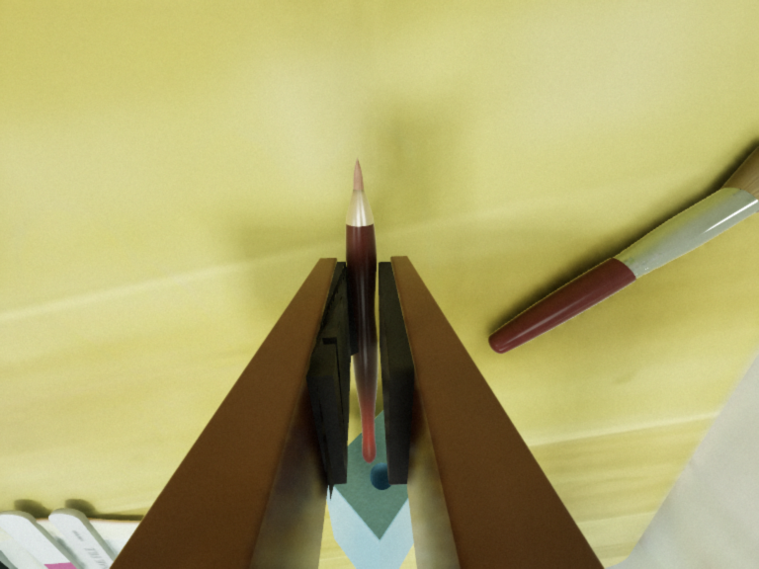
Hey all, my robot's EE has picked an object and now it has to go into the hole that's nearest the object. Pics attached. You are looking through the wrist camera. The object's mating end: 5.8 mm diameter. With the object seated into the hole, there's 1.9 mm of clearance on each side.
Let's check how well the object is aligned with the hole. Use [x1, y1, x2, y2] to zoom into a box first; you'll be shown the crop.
[310, 410, 410, 510]
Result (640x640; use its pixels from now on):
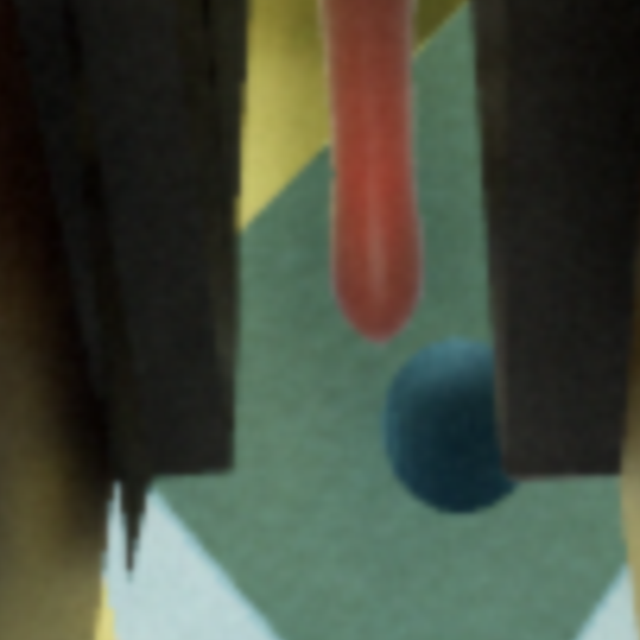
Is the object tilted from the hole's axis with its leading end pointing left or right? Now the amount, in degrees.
0°
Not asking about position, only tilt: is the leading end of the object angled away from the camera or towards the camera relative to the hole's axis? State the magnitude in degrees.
Away, 1°
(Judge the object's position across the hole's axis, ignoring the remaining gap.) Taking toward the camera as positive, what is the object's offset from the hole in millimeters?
-3.8 mm
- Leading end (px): [380, 338]
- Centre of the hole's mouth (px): [459, 422]
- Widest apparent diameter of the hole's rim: 174 px
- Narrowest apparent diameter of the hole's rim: 155 px
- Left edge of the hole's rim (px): [381, 425]
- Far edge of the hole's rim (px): [456, 338]
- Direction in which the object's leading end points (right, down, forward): [0.01, 0.88, 0.48]
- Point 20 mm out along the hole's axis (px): [460, 228]
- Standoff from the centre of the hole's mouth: 2.2 mm
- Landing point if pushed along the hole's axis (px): [381, 359]
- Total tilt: 1°
